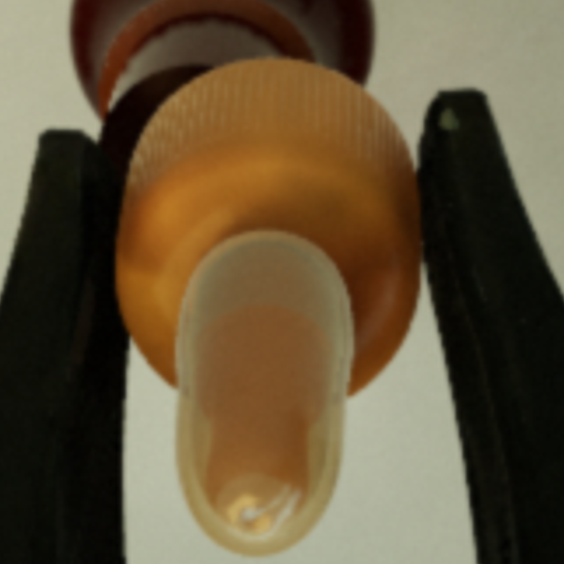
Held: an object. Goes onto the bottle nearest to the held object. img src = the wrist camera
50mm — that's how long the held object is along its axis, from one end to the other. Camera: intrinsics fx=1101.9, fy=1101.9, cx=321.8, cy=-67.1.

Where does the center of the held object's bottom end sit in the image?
(273, 191)
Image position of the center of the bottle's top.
(198, 161)
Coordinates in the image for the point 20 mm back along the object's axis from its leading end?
(268, 287)
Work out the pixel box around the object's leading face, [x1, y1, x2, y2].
[129, 56, 415, 317]
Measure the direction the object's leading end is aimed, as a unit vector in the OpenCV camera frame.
[-0.02, -0.23, 0.97]
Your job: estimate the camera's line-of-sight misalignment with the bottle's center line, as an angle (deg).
25
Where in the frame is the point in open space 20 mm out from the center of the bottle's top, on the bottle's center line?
(180, 244)
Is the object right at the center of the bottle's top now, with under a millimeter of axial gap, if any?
No
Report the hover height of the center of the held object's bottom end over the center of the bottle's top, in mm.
6.9
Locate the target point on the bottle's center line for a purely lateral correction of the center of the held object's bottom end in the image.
(193, 187)
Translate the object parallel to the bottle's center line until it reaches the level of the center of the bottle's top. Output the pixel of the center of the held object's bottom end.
(274, 165)
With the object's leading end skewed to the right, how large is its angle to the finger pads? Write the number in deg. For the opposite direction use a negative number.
+1
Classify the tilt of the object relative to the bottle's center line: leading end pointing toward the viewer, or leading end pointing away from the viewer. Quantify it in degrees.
1 degree toward
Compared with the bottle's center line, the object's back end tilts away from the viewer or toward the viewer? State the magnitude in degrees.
1 degree away
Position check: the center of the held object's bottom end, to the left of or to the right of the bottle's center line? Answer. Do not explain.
Right
